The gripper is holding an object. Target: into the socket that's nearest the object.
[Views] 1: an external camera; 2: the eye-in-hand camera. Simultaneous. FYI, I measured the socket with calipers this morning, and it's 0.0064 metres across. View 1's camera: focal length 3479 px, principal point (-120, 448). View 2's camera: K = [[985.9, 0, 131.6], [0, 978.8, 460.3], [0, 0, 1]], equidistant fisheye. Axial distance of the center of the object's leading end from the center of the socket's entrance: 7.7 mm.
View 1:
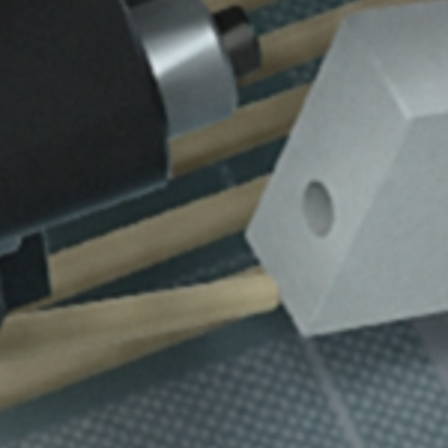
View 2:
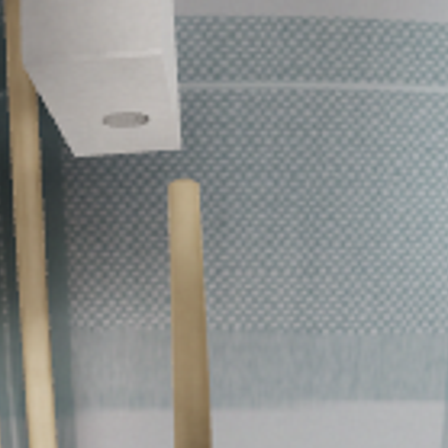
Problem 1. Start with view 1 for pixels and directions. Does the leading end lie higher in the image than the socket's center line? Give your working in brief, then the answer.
Leading end at (273, 291), socket at (318, 209)
Gap along the axis ≈ 7.7 mm
Pushed straight in, it lands at (332, 280)
Its miss has a component of 73.0 px toward the bottom of the picture
Scale that way ≈ 8.88 px/mm
Offset = 73.0 / 8.88 = 8.2 mm
Answer: no
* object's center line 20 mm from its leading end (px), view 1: (115, 320)
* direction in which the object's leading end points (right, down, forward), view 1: [0.91, -0.18, 0.37]
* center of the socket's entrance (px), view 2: (125, 120)
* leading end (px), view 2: (183, 180)
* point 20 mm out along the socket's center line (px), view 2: (132, 266)
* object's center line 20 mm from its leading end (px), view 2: (189, 327)
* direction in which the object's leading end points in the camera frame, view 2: [-0.03, -1.00, -0.04]
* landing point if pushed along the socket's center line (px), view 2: (180, 127)
